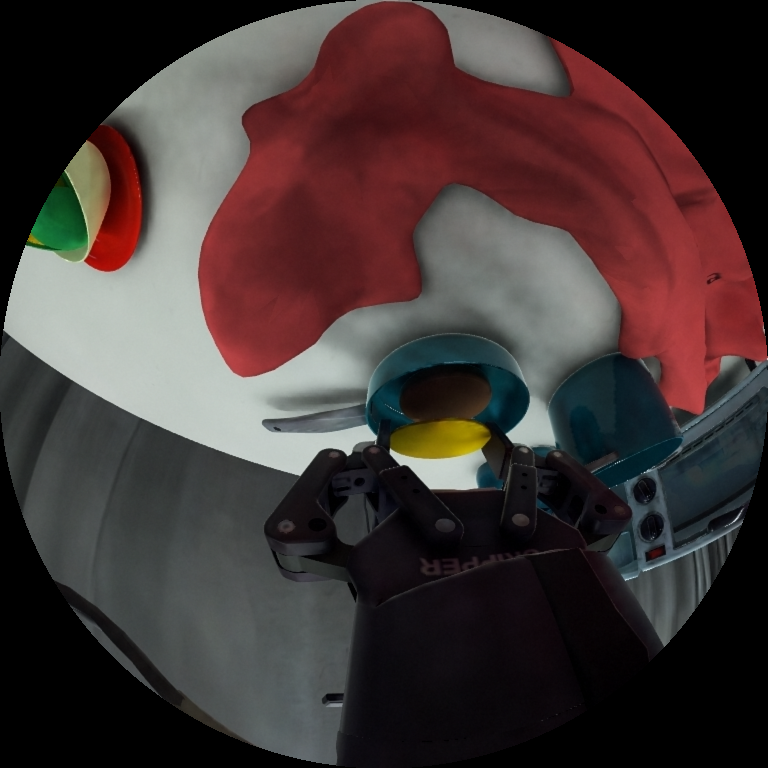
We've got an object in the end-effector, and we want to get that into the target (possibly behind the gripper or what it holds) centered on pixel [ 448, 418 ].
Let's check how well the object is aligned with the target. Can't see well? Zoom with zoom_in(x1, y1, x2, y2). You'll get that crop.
zoom_in(200, 250, 590, 640)
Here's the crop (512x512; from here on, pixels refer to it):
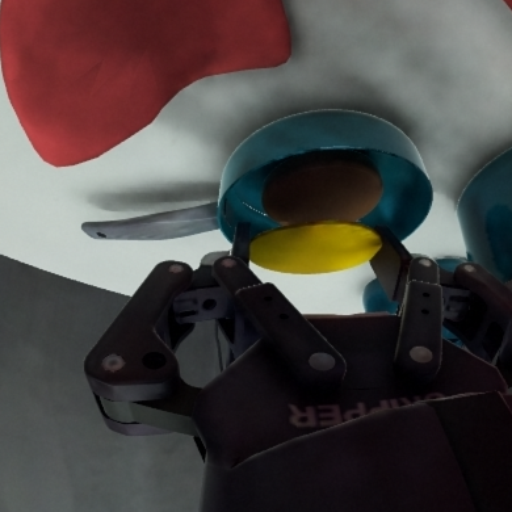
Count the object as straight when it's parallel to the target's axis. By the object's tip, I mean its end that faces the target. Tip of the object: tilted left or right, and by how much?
Right by 2°
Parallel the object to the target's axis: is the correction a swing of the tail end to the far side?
No
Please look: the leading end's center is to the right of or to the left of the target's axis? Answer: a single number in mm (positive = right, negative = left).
-7.5
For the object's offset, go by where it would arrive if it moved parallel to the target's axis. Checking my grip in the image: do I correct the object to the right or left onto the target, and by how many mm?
Right, 7.5 mm
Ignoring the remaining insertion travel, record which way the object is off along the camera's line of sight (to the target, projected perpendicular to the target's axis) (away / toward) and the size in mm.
Toward, 4.6 mm
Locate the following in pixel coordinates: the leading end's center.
(313,249)
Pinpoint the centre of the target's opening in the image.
(326,221)
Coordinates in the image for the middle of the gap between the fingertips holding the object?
(311,236)
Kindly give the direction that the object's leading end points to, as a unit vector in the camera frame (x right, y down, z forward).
[0.04, -0.83, 0.55]
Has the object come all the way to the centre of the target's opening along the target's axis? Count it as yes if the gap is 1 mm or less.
No
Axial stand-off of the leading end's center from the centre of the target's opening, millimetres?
17.2 mm
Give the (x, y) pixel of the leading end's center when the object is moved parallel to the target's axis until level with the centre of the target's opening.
(311,218)
